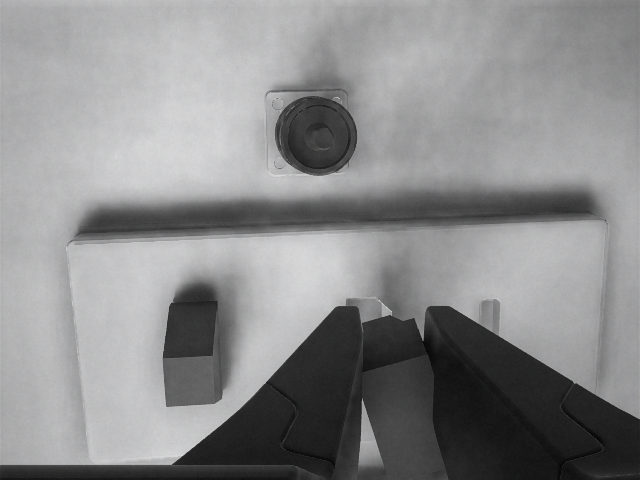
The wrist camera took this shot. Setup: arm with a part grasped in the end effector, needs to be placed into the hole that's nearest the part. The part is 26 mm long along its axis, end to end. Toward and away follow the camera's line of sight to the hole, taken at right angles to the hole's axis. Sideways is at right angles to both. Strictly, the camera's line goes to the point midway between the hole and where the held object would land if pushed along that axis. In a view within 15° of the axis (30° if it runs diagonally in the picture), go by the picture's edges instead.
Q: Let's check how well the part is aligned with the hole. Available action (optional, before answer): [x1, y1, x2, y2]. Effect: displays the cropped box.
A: [280, 220, 490, 430]
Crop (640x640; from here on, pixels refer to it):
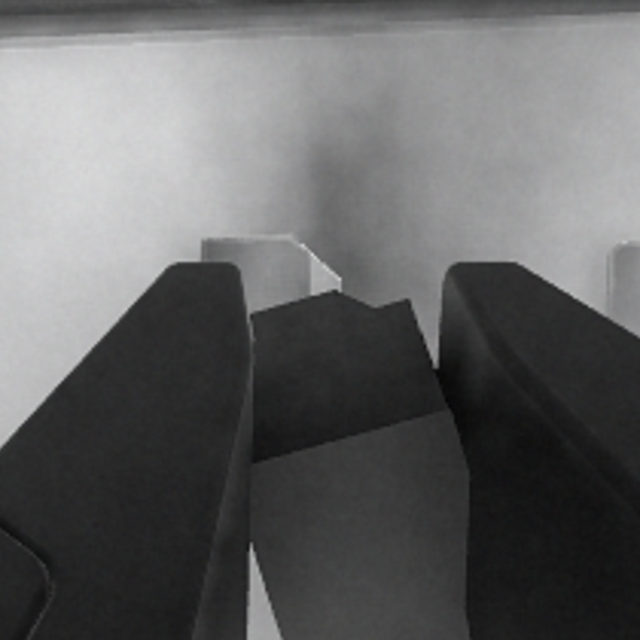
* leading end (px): (341, 408)
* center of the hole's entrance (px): (267, 358)
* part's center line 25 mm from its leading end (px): (388, 602)
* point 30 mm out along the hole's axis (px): (359, 544)
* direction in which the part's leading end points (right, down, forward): [0.01, -0.24, 0.97]
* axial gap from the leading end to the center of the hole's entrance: 10.2 mm
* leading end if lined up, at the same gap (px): (293, 412)
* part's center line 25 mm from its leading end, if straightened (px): (439, 582)
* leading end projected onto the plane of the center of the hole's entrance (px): (311, 354)
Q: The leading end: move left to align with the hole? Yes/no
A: yes
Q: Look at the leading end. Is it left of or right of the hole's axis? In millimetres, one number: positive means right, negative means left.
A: 2.9
